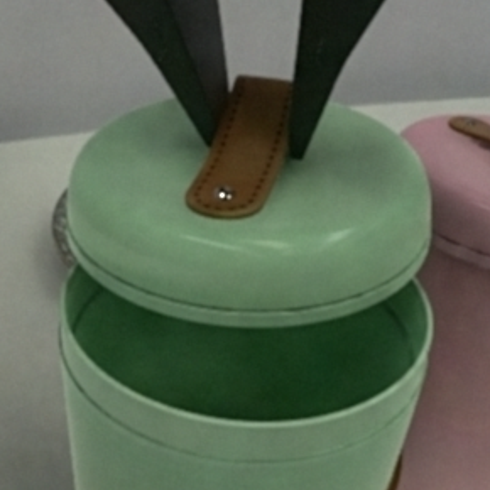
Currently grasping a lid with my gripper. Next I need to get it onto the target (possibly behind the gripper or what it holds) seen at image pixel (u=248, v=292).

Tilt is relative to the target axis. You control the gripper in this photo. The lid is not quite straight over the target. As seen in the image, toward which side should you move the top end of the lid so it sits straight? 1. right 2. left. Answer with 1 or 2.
1
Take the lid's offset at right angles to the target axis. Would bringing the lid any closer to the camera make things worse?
No
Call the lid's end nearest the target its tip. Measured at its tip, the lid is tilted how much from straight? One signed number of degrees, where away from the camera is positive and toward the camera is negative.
+2°
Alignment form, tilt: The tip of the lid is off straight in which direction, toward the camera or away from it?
The tip is off straight by 2° away from the camera.
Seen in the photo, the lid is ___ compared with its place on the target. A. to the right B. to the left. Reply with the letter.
B
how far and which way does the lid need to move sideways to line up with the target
2 mm right
